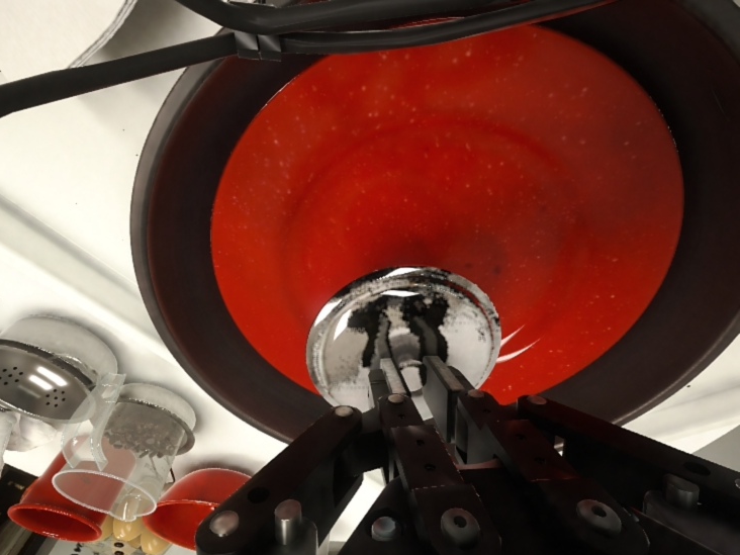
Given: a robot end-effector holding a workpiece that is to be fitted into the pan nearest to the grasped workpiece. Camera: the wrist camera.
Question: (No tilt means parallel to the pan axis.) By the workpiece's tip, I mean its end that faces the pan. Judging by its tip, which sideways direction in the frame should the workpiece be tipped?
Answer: Right

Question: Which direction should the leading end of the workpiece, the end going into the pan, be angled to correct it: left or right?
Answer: right

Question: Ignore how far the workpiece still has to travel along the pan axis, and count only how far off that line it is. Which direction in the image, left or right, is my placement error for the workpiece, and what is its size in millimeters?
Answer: Left, 13 mm

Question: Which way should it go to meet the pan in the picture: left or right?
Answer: Right

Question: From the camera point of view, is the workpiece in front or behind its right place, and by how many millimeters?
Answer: In front, 4 mm

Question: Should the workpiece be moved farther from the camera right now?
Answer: Yes

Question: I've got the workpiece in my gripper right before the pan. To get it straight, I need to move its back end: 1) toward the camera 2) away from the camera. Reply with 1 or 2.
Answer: 2

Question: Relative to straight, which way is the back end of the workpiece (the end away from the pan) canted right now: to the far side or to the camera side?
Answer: Camera side

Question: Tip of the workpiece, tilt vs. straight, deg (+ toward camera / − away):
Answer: -8°
